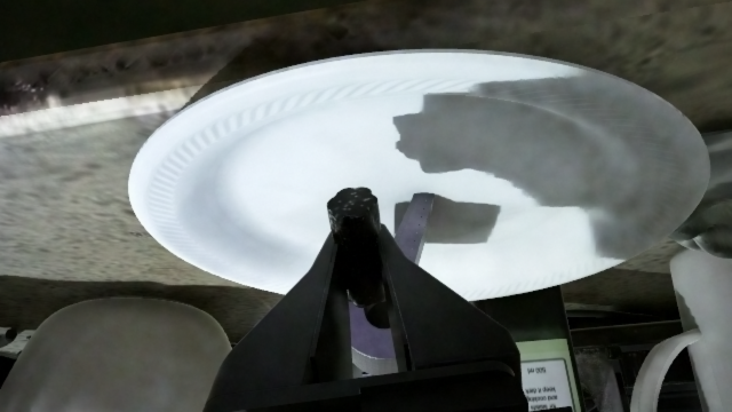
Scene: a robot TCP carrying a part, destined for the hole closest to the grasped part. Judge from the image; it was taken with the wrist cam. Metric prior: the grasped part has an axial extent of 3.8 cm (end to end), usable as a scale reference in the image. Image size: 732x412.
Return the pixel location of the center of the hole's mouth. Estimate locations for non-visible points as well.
(384, 306)
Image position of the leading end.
(366, 291)
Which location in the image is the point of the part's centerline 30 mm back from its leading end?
(355, 221)
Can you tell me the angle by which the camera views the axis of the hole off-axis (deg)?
16°
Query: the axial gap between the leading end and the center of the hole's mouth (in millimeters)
31.3 mm
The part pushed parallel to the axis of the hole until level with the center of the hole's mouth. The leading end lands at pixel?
(369, 315)
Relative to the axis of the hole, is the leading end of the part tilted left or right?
right
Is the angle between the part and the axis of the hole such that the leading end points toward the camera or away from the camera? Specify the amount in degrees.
toward, 28°
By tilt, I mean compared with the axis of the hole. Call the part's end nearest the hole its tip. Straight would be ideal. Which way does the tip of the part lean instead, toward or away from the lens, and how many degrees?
Toward the lens, 28°
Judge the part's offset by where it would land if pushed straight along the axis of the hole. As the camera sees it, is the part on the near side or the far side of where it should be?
the near side
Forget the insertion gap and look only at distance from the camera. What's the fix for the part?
Move it away from the camera.
